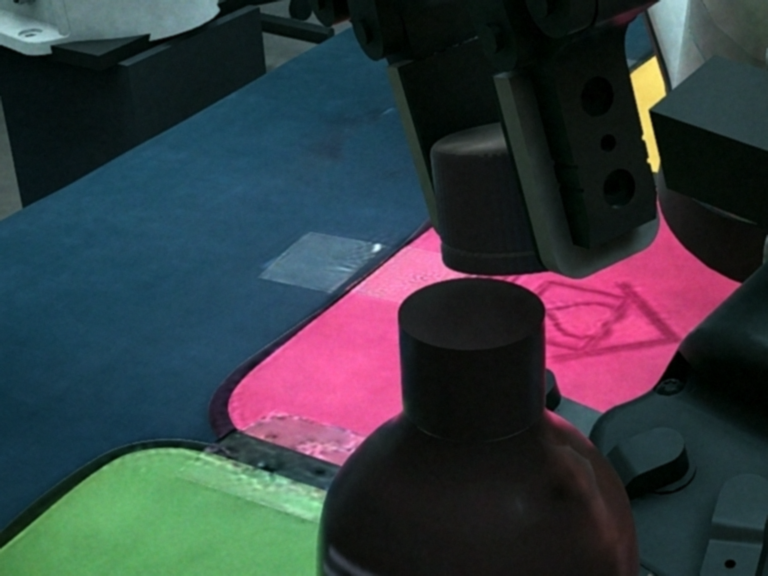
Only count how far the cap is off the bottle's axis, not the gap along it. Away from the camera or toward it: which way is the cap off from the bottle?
away
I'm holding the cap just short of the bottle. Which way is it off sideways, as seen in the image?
Right.
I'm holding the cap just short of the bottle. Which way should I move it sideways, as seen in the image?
Left.
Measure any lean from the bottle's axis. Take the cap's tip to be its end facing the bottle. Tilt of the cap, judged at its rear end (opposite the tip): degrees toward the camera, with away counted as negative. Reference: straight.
-13°
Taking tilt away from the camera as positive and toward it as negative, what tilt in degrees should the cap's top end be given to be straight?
-13°
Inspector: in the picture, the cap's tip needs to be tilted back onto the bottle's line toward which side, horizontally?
Left
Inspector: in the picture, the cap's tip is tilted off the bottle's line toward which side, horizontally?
Right
